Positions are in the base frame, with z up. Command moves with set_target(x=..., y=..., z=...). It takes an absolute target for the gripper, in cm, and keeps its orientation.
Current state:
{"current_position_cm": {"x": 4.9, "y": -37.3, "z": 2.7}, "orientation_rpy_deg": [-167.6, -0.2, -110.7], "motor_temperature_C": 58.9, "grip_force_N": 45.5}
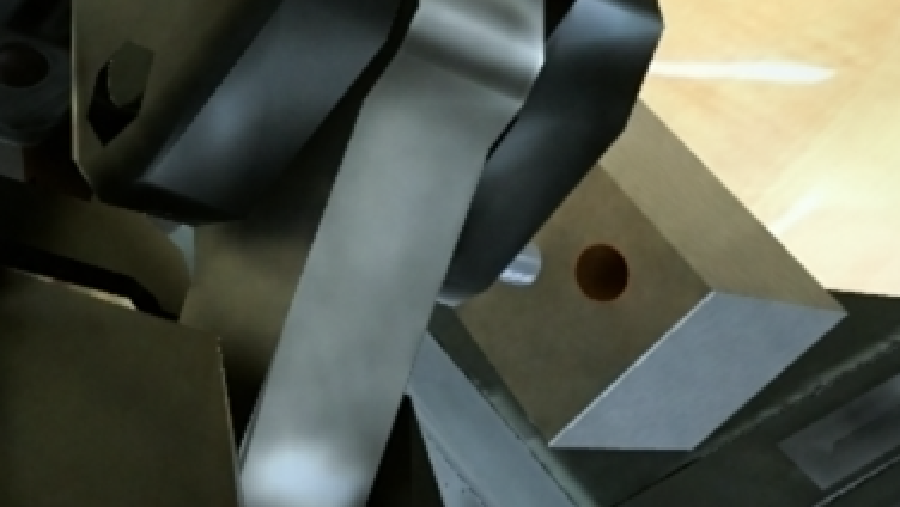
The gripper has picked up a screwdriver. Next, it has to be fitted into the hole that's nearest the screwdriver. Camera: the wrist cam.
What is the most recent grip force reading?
45.5 N

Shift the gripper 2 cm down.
set_target(x=4.9, y=-37.3, z=0.7)
